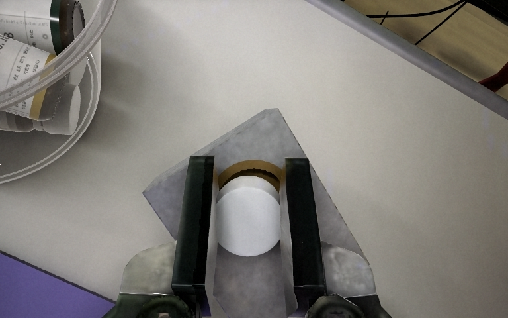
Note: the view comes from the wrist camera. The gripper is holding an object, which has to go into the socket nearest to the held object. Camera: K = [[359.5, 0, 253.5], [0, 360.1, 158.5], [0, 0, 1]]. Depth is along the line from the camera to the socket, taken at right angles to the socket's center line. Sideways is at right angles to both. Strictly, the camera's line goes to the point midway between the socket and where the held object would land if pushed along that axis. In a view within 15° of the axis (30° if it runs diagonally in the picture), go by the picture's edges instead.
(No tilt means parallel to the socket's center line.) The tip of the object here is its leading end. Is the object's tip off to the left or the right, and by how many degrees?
The right, 8.8°

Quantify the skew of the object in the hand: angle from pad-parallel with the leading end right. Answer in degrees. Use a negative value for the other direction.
1.6

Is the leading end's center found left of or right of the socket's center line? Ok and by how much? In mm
Left, 1.4 mm

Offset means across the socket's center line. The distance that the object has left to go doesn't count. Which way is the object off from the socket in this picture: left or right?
left

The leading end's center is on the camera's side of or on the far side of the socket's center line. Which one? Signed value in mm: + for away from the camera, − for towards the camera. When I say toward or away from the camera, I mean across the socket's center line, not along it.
-1.1
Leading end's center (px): [248, 206]
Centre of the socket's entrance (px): [253, 205]
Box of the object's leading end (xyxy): [216, 175, 281, 236]
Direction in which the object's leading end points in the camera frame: [0.01, -0.22, 0.97]
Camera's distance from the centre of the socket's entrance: 11.9 cm
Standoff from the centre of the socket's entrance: 2.5 mm
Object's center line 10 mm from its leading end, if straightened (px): [252, 215]
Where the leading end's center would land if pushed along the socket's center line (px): [247, 204]
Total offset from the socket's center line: 1.8 mm
